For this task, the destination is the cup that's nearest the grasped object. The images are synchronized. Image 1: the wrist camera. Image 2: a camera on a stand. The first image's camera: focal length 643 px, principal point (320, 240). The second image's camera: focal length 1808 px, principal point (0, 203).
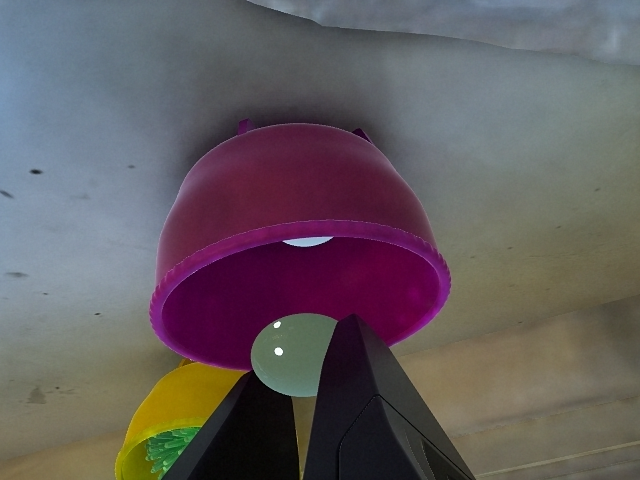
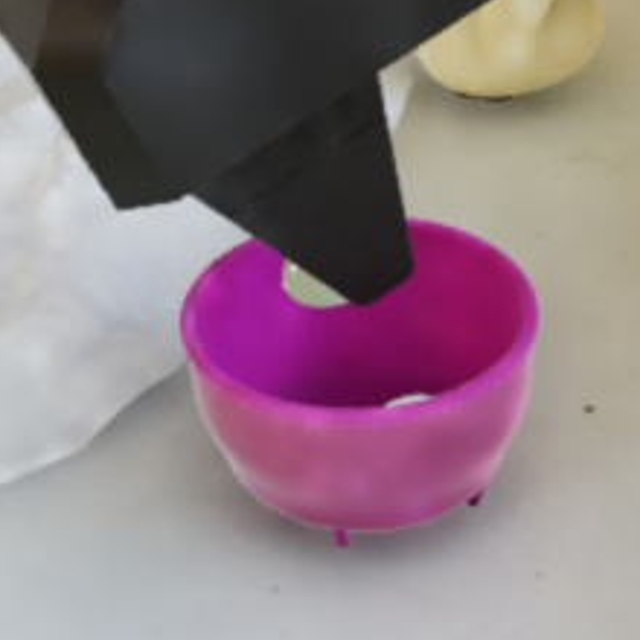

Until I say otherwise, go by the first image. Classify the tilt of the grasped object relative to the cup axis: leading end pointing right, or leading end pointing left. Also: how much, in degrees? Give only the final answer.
Right, 3.1°
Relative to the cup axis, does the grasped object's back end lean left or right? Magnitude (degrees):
Left, 3.1°
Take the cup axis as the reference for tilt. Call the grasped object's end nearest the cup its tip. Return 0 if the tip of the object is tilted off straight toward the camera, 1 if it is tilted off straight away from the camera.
1
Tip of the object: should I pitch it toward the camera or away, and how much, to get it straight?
Toward, 19.3°
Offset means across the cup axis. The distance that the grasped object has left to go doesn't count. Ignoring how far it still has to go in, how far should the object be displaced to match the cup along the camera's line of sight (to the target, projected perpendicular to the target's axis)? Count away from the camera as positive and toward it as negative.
+1 mm
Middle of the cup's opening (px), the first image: (304, 315)
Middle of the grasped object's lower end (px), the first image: (304, 344)
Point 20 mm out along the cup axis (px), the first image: (316, 414)
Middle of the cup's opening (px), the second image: (355, 305)
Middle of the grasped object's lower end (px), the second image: (348, 275)
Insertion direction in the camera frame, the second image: [0.15, 0.85, 0.51]
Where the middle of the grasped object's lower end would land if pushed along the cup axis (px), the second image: (350, 307)
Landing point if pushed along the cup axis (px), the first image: (300, 313)
